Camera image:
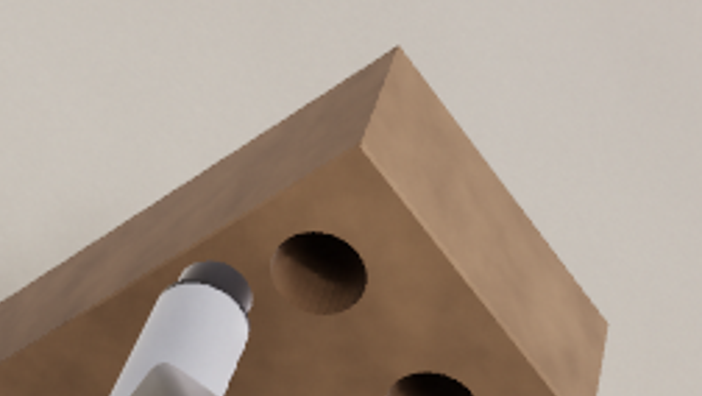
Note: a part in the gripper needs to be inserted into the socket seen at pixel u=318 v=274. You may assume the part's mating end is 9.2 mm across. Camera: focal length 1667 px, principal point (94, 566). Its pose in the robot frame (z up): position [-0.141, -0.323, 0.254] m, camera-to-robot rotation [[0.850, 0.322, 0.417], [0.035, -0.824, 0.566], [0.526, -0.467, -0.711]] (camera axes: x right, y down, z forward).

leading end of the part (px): (216, 289)
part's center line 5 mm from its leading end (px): (202, 319)
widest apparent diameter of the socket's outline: 98 px
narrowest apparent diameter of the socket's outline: 81 px
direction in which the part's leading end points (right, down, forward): [0.31, -0.68, 0.67]
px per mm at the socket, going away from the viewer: 7.9
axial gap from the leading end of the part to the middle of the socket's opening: 15.2 mm
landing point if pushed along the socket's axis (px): (254, 205)

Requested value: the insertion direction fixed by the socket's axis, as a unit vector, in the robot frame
[0.32, 0.95, 0.00]

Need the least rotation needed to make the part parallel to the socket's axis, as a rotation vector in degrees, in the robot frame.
[0, 0, 0]

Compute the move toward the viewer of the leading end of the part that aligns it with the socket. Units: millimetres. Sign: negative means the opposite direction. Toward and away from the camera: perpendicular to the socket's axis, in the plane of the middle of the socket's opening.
-4.9

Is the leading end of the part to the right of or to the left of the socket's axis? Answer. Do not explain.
left

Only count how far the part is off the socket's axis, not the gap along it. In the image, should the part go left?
No

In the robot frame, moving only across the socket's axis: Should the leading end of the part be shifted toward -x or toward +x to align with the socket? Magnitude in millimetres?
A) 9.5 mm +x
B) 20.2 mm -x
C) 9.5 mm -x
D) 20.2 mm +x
A

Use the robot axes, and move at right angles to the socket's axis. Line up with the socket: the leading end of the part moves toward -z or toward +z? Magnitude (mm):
1.7 mm -z
